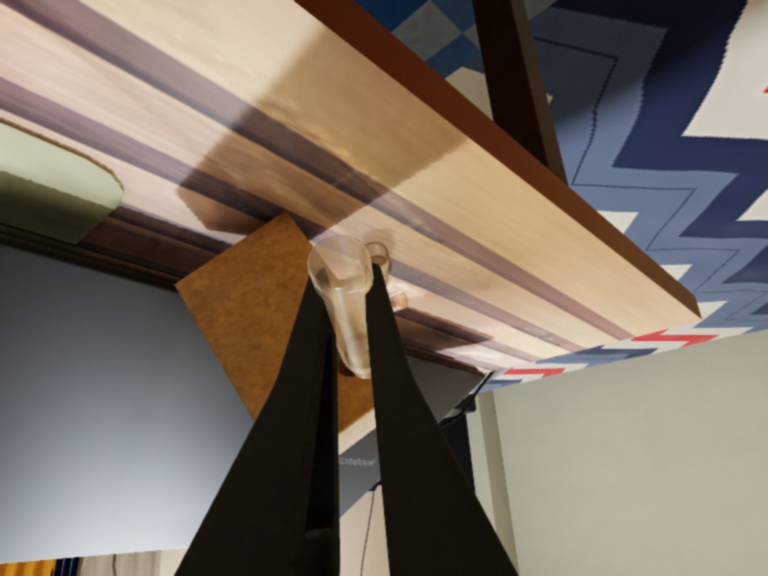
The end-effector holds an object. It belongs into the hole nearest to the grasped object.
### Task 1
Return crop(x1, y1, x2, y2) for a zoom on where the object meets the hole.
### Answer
crop(290, 270, 460, 440)
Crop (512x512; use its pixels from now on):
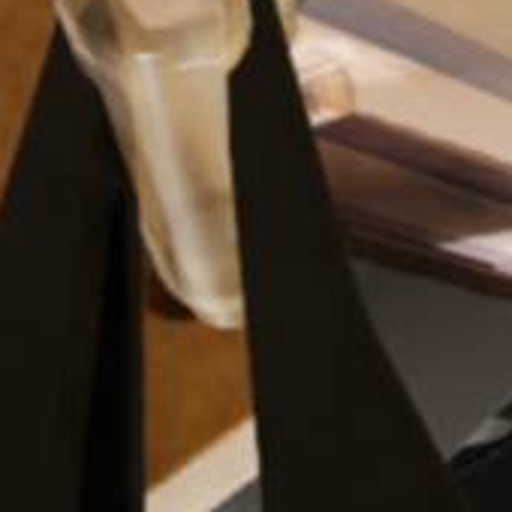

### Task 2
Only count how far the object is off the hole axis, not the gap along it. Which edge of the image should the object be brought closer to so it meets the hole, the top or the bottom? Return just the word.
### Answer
top

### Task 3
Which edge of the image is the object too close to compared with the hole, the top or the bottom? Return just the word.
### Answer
bottom

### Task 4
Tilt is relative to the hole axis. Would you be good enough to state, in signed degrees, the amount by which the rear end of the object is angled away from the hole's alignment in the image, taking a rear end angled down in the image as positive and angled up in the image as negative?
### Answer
-5°

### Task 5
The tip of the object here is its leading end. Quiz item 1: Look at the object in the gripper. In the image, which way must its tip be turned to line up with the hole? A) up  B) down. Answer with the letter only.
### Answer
A
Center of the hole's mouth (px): (184, 259)
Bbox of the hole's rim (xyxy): [124, 200, 245, 320]
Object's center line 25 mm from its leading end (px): (209, 197)
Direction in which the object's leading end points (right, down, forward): [0.05, 0.47, 0.88]
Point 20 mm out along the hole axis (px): (151, 210)
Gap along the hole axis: 9 mm
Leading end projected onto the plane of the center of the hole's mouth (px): (242, 303)
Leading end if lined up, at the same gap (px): (170, 238)
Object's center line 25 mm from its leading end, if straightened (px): (190, 218)
